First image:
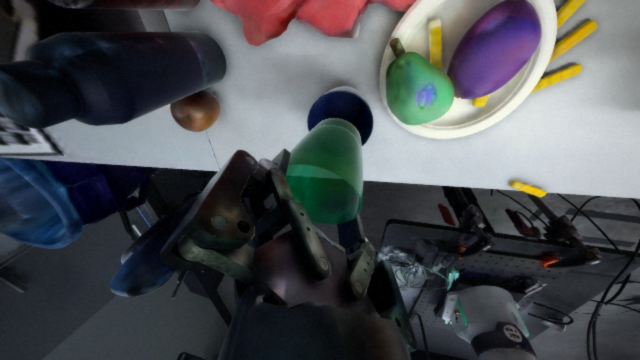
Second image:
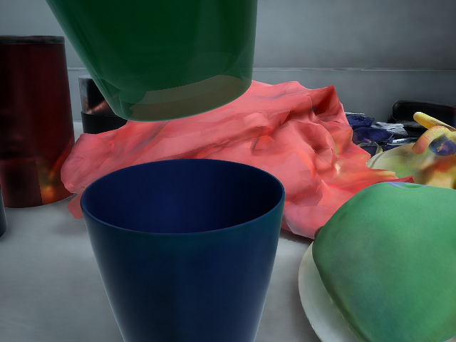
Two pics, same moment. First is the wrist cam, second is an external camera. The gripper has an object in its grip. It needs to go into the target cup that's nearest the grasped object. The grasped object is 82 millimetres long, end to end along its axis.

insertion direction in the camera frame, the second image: [0.01, 0.95, 0.31]
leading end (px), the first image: (336, 138)
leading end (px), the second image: (183, 94)
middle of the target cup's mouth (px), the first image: (339, 125)
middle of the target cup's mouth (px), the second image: (185, 189)
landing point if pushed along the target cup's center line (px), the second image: (187, 189)
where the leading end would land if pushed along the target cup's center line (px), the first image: (340, 125)
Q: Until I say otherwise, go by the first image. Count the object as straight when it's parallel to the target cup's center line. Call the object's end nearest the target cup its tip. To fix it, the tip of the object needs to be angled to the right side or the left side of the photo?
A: It needs to be angled to the left side.
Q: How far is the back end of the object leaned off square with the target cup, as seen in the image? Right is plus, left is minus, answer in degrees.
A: -3.1°
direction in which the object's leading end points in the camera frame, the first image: [0.26, -0.73, 0.63]
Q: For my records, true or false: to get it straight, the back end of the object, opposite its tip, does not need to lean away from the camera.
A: True
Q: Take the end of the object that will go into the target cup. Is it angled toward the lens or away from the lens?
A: Toward the lens
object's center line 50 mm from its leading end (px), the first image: (325, 172)
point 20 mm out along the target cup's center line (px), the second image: (183, 139)
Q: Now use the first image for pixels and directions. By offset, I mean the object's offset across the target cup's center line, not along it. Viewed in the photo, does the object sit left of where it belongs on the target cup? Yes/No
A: No
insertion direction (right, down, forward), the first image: [0.17, -0.58, 0.80]
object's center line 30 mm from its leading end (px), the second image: (162, 7)
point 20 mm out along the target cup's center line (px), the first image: (337, 131)
